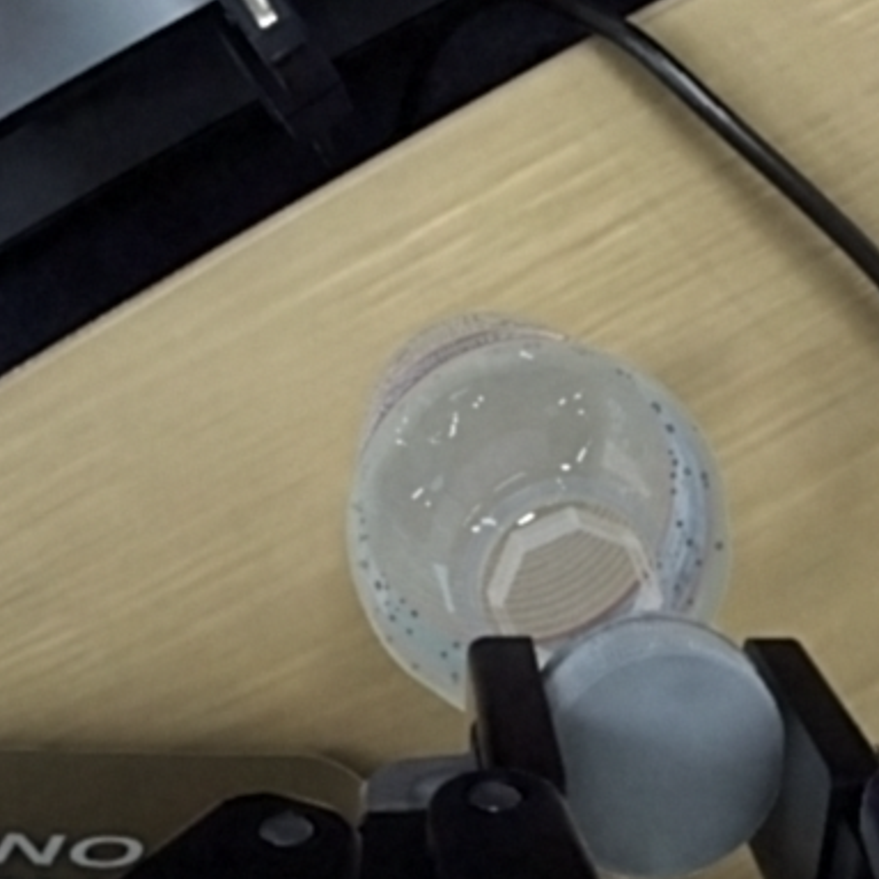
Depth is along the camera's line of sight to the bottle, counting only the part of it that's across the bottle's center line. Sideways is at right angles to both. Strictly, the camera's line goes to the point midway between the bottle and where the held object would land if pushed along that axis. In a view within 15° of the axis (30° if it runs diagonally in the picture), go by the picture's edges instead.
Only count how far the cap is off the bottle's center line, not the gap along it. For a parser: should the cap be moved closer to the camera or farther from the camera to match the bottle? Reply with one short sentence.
It should be moved closer to the camera.
